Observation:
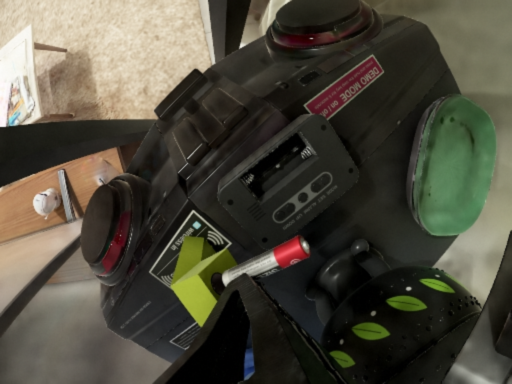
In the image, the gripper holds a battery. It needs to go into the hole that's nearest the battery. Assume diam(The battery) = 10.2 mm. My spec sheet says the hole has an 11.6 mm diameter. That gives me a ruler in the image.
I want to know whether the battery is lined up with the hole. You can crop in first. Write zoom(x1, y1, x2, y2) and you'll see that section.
zoom(170, 210, 290, 330)
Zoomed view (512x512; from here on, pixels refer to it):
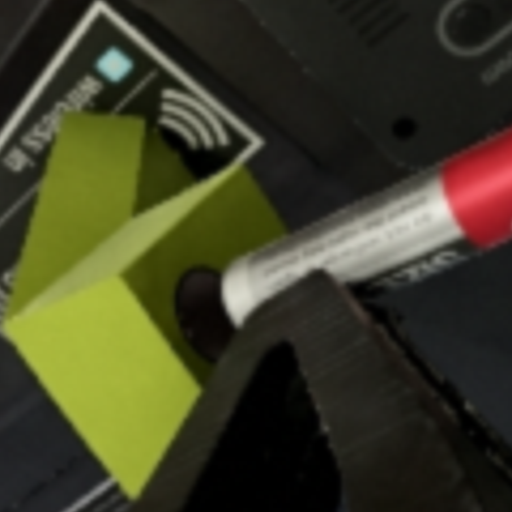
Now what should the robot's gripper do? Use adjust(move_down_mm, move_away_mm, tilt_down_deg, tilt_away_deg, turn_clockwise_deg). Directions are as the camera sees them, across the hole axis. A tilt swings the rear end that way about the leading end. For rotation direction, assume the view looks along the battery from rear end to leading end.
adjust(0.0, 3.0, 0, -2, 0)
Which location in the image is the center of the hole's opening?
[213, 315]
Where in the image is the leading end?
[250, 301]
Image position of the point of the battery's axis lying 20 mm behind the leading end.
[387, 241]
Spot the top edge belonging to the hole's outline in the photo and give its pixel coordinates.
[195, 272]
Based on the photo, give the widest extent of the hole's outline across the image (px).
93
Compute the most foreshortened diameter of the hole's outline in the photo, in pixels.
61
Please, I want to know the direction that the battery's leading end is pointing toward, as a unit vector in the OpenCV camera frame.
[-0.79, 0.50, 0.36]
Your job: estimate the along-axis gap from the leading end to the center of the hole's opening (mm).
8.7
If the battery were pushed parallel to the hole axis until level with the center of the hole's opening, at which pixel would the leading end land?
[199, 321]
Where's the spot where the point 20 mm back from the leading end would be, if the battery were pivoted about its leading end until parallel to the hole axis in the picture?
[384, 243]
